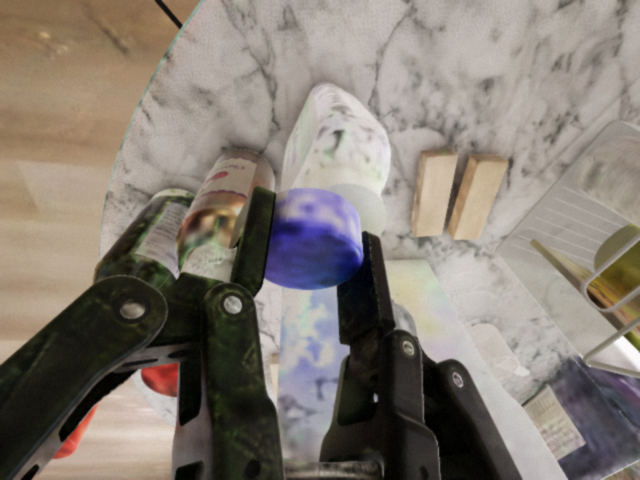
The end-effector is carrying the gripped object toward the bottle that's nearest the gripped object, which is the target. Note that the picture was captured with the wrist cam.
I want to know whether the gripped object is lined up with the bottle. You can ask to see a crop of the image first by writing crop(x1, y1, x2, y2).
crop(140, 80, 430, 370)
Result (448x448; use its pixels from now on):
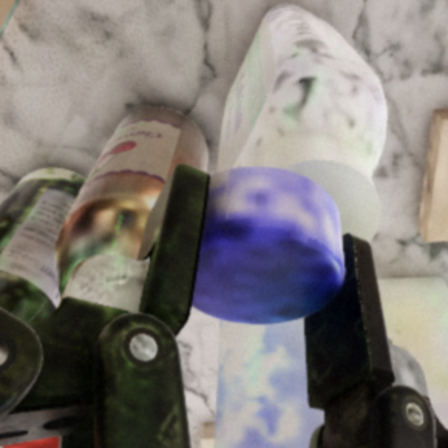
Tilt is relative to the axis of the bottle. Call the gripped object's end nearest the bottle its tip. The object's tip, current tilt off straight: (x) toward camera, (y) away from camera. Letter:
x
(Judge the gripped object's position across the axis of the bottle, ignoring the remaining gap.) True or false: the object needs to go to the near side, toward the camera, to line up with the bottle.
False
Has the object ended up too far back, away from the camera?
No
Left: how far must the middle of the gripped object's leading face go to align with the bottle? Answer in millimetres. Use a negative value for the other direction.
-14.1
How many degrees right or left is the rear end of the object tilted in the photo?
6° left.
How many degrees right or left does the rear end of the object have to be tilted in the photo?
6° right.
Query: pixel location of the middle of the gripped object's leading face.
x=258, y=225
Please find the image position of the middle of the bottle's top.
x=314, y=222
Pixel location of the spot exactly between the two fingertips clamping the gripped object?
x=261, y=222
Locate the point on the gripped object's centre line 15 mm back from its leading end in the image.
x=255, y=276
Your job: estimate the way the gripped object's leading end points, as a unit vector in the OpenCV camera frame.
[0.02, -0.80, 0.61]
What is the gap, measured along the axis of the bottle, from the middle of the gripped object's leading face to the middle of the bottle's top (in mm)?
8.7 mm
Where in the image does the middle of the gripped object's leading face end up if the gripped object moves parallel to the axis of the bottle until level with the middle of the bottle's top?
x=257, y=206
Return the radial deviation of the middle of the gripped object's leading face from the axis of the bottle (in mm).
15.7 mm
